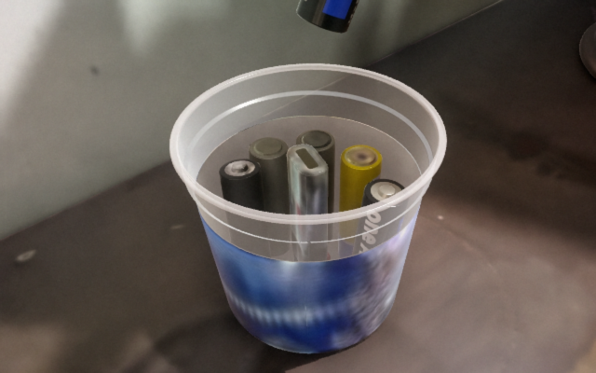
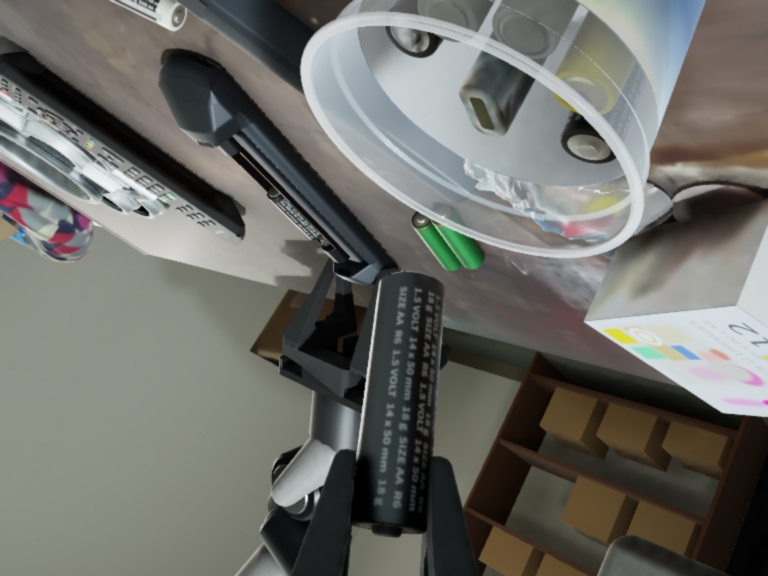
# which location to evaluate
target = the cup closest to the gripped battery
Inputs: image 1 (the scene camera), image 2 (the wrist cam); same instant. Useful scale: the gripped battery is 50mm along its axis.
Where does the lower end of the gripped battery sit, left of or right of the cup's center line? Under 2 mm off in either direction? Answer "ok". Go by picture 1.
right
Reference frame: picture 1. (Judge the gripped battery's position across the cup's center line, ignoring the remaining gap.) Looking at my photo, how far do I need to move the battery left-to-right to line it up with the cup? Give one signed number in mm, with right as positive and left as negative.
-4 mm
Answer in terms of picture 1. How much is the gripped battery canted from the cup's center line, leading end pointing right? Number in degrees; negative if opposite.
-21
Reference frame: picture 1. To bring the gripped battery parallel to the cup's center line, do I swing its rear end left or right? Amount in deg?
left, 21°
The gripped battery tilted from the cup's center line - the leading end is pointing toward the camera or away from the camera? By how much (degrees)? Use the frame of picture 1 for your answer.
toward, 10°
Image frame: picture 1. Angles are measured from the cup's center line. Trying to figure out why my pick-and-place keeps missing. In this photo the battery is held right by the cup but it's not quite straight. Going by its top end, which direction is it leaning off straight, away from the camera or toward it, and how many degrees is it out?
Away from the camera, 10°
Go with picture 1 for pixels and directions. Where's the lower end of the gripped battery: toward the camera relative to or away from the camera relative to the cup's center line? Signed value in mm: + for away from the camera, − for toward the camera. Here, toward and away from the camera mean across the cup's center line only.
0
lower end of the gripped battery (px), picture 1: x=320, y=23
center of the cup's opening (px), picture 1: x=306, y=126
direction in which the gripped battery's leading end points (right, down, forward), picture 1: [-0.34, 0.81, 0.48]
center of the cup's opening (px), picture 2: x=459, y=158
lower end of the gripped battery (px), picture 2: x=412, y=284
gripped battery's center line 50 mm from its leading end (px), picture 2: x=386, y=535
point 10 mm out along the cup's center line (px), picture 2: x=439, y=194
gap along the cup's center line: 31 mm
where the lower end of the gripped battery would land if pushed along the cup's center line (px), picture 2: x=476, y=165
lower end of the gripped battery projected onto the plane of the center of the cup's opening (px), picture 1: x=320, y=124
